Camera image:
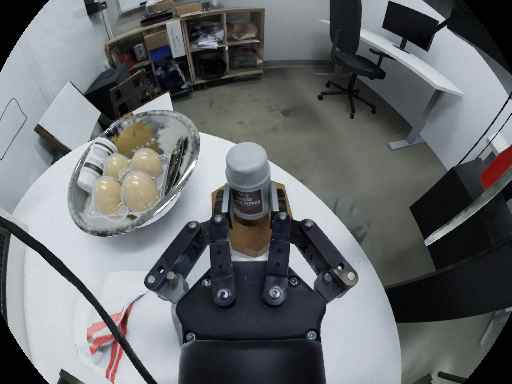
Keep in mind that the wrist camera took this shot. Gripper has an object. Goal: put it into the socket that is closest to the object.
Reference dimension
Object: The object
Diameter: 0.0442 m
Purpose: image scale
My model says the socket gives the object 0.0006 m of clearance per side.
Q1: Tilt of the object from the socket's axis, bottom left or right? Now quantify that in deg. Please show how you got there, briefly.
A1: Bottom at (251, 200)
50 mm back along its center line: (248, 170)
If it were straight, that would be at (251, 170)
The difference has a component of 3.8 px left
At about 1.22 px/mm, that's 3.8 / 1.22 = 3.1 mm
Its rear end leans asin(3.1 / 50) = 4° that way, so its bottom points right
Answer: Right, 4°

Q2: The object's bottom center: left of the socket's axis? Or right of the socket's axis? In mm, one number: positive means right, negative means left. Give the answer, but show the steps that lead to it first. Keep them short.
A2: Bottom at (251, 200), socket at (251, 207)
Gap along the axis ≈ 14.7 mm
Pushed straight in, it lands at (251, 207)
Its miss has a component of 0.7 px right
Scale that way ≈ 0.91 px/mm
Offset = 0.7 / 0.91 = 0.8 mm
Answer: 0.8

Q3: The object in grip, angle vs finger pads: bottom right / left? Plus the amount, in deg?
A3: Right, 2°
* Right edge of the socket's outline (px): (271, 207)
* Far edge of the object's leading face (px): (251, 183)
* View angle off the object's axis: 30°
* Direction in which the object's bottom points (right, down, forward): [0.04, 0.54, 0.84]
